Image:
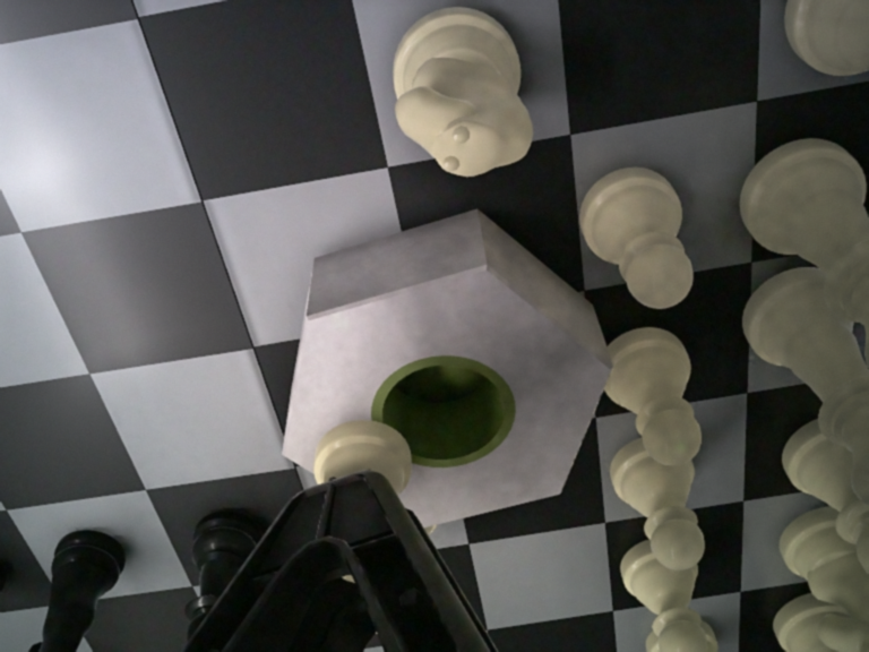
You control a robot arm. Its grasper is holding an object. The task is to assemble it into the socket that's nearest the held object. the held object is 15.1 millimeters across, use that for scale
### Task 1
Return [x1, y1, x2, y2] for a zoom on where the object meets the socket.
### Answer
[70, 182, 540, 652]
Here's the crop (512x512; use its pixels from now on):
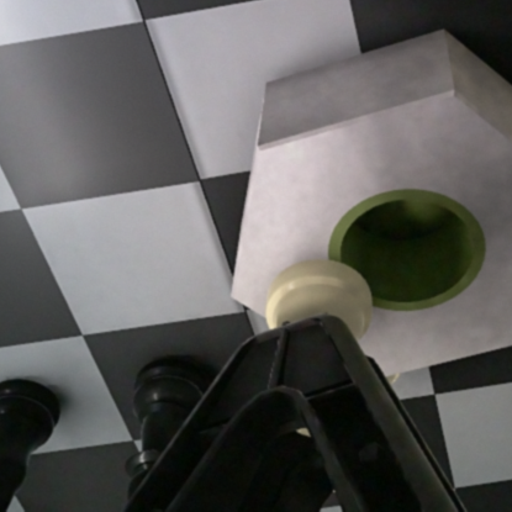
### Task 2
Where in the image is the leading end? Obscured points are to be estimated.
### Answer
(319, 298)
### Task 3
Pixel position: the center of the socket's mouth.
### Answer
(407, 252)
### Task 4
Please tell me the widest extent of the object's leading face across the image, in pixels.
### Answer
104
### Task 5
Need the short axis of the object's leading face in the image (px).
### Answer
78
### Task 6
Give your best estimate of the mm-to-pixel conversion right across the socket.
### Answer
7.1
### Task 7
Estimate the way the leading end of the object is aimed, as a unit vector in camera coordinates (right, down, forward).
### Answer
[-0.04, -0.56, 0.83]
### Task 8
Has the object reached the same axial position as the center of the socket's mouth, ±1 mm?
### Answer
Yes
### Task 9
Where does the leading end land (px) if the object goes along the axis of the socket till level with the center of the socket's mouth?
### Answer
(319, 297)
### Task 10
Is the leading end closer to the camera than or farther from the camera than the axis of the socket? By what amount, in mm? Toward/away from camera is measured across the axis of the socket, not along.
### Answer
8.2 mm farther
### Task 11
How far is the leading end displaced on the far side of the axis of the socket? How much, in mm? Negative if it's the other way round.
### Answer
8.2
